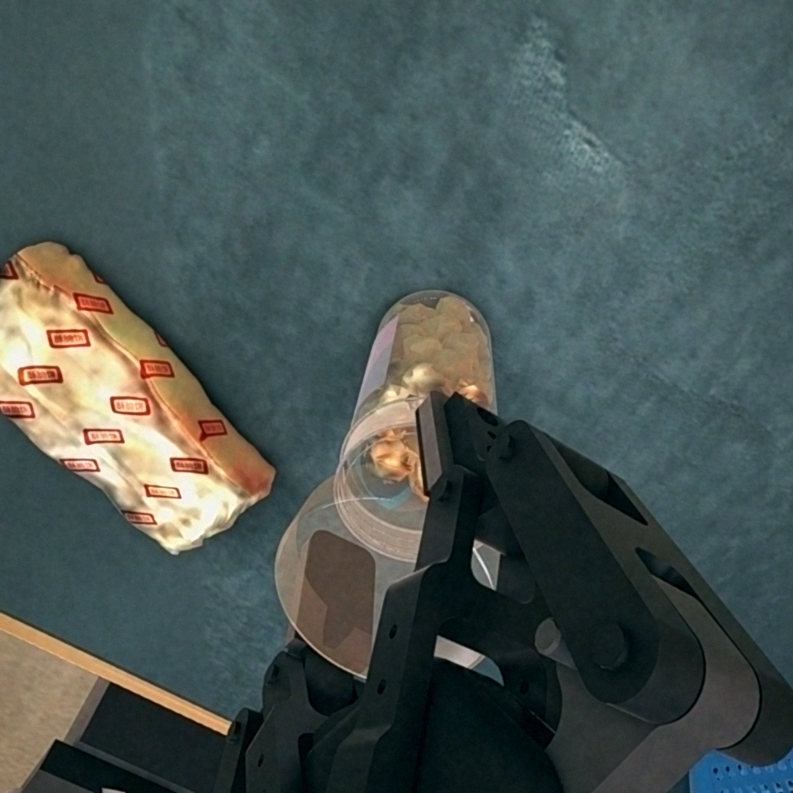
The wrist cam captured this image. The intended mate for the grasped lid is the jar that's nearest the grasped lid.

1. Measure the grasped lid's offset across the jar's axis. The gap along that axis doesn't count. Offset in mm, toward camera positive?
12.4 mm
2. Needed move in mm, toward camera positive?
-12.4 mm
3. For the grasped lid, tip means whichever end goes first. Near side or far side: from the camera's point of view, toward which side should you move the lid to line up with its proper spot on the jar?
Far side
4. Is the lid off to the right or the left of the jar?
It's off to the left.
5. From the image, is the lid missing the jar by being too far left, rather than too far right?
Yes
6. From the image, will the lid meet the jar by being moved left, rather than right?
No
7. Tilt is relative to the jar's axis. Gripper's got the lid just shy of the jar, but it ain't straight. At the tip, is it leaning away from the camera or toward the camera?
Away
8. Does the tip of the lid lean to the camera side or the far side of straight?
It leans to the far side, by 5.2°.
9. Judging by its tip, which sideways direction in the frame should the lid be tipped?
Left
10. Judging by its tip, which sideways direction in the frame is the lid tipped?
Right
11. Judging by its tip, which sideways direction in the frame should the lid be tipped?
Left
